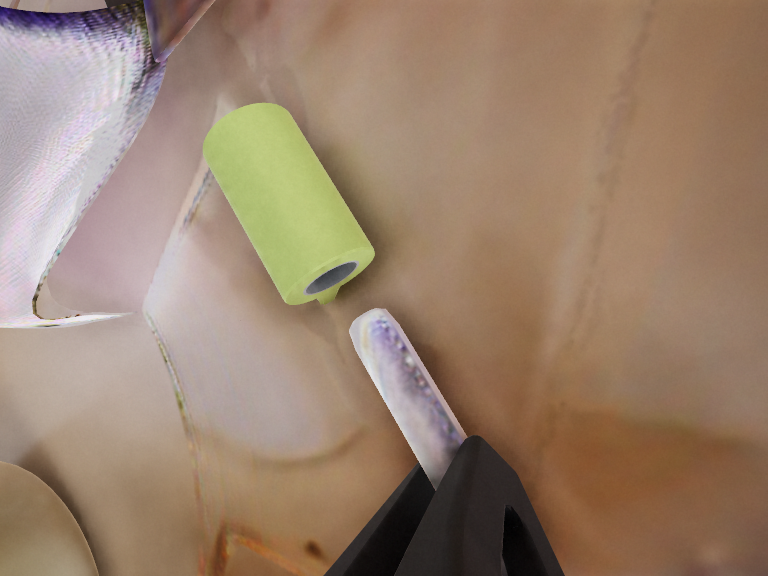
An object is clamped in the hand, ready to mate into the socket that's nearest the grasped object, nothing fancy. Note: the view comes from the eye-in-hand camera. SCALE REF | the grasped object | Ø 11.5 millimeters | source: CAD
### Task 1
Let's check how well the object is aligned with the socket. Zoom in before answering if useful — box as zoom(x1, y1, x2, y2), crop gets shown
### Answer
zoom(230, 200, 520, 490)
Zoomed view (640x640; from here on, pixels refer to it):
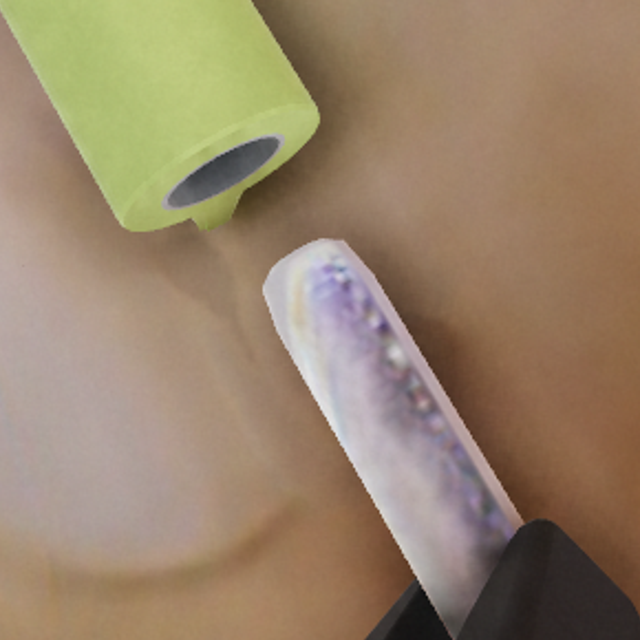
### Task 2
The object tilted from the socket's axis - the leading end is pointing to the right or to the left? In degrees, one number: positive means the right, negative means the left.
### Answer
0
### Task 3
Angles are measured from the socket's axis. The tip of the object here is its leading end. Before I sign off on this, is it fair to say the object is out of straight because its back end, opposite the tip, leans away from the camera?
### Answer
No
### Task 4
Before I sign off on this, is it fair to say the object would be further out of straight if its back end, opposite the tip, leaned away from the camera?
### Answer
No
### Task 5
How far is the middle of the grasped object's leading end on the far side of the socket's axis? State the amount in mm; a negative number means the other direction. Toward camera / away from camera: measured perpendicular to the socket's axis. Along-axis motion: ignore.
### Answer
3
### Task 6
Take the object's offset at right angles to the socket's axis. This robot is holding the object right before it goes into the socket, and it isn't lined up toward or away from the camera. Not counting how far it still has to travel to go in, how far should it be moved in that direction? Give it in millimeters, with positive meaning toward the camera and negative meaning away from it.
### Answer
+3 mm
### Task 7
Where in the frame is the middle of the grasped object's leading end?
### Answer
[298, 256]
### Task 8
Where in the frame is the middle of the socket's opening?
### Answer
[224, 172]
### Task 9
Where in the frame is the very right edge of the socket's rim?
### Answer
[279, 140]
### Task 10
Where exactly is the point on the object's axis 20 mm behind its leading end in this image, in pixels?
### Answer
[397, 424]
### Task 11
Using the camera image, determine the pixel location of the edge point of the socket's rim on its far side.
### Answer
[232, 185]
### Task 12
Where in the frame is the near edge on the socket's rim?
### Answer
[214, 158]
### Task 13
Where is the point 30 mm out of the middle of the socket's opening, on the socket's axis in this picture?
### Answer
[374, 426]
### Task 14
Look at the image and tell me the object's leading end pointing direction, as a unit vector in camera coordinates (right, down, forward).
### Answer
[-0.51, -0.83, 0.24]
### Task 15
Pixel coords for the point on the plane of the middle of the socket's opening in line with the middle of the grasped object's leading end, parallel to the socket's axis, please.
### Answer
[245, 168]
